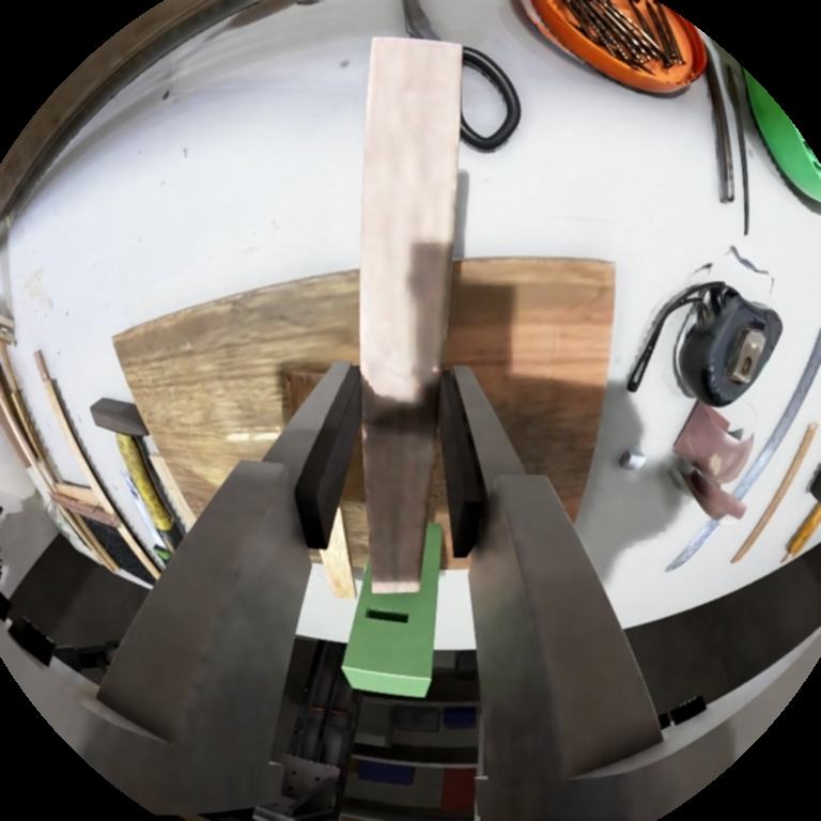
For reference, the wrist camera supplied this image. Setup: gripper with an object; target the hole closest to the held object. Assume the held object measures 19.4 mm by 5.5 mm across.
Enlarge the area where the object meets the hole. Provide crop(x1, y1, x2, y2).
crop(320, 470, 510, 660)
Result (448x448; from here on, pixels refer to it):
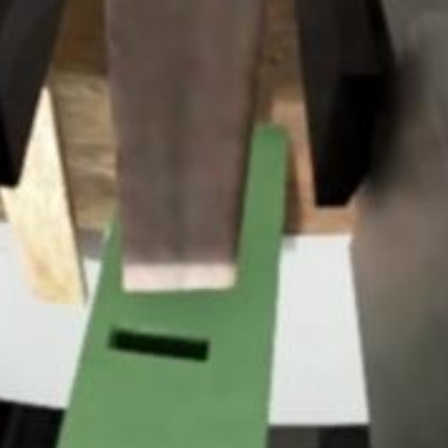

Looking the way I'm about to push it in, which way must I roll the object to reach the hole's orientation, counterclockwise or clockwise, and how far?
Clockwise, 11°.

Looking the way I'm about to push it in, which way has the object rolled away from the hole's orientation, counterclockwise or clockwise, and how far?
Counterclockwise, 11°.

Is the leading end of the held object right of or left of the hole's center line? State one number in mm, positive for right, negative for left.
+4.2

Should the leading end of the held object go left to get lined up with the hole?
yes

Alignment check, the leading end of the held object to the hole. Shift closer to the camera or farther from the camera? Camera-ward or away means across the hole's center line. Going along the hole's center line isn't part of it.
closer

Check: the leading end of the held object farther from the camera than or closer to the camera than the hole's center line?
farther
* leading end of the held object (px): (179, 277)
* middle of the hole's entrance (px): (158, 342)
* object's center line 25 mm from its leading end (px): (180, 197)
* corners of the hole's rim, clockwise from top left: (111, 322), (210, 335), (207, 362), (106, 348)
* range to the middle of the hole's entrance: 16.6 cm
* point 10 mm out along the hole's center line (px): (157, 321)
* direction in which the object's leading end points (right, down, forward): [-0.04, 0.88, 0.48]
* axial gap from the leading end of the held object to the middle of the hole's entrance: 24.4 mm
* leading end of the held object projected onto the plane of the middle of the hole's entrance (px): (179, 334)
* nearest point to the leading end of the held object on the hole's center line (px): (155, 286)
